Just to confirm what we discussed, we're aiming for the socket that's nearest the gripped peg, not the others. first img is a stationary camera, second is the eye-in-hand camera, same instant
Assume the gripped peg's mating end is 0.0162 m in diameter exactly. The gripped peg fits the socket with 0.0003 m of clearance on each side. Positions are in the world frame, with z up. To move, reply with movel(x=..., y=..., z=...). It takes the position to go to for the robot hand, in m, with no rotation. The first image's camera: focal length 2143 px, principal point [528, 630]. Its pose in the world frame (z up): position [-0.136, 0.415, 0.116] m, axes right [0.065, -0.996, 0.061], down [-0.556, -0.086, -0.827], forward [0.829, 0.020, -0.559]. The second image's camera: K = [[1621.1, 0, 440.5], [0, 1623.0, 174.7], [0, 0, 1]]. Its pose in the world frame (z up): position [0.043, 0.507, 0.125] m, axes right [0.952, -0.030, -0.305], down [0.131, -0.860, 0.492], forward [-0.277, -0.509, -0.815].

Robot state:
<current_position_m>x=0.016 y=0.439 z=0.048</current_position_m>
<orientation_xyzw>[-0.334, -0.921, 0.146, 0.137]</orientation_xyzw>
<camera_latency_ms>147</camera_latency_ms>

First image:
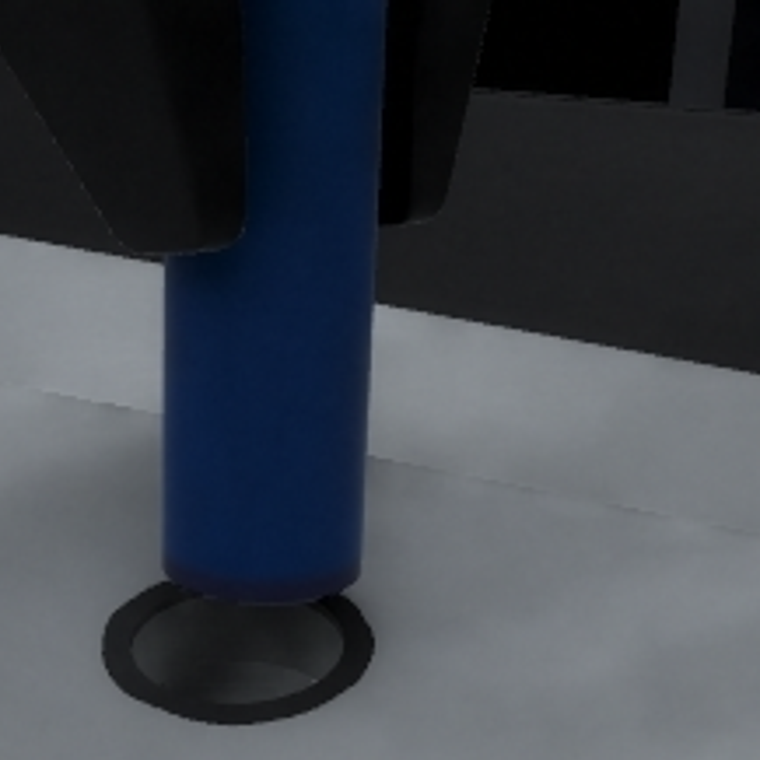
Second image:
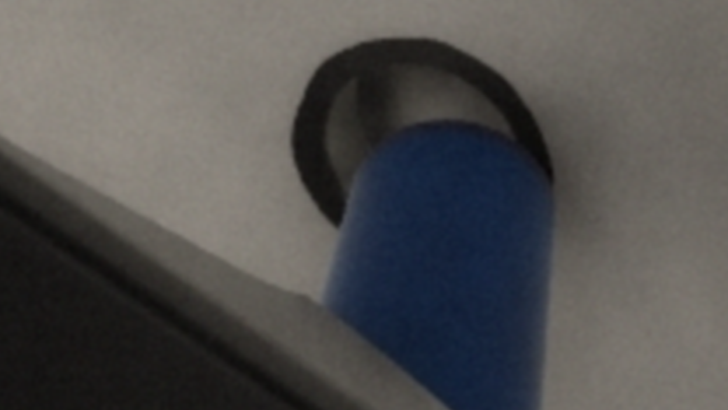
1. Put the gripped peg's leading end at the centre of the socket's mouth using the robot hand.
movel(x=0.012, y=0.440, z=0.044)
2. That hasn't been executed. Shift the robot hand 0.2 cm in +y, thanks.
movel(x=0.016, y=0.441, z=0.048)
